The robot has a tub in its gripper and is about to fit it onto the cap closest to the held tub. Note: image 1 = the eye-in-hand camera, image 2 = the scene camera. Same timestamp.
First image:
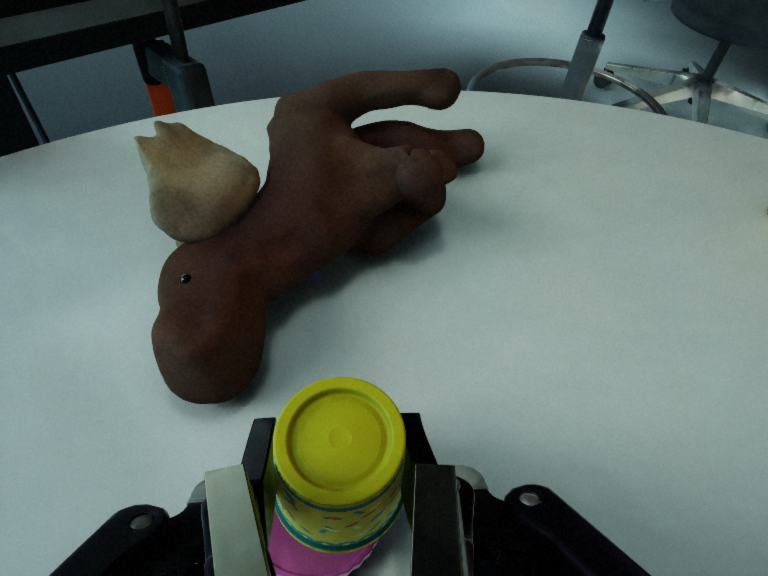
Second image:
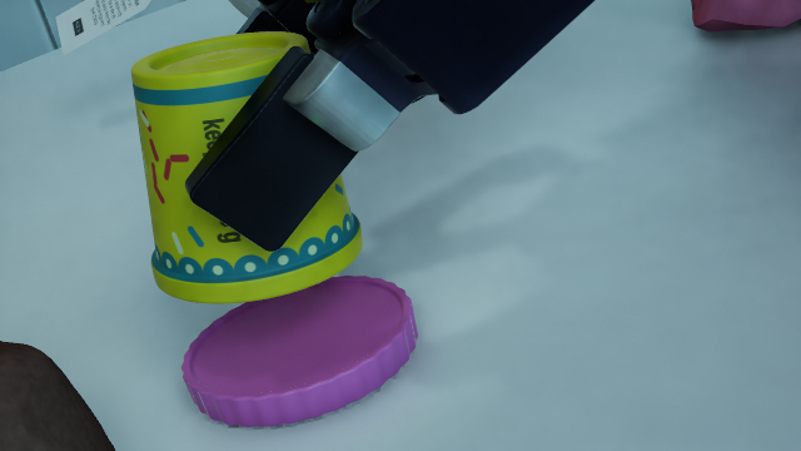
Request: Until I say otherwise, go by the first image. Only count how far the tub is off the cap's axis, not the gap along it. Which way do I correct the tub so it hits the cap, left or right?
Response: left
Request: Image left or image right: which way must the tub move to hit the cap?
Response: Image left
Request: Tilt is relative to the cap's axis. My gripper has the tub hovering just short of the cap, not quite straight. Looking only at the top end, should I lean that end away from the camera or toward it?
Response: Away from the camera.
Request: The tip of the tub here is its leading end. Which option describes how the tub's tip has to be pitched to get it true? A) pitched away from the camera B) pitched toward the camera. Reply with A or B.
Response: B
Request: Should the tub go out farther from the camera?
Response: No
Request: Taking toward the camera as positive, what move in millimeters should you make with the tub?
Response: 1.8 mm
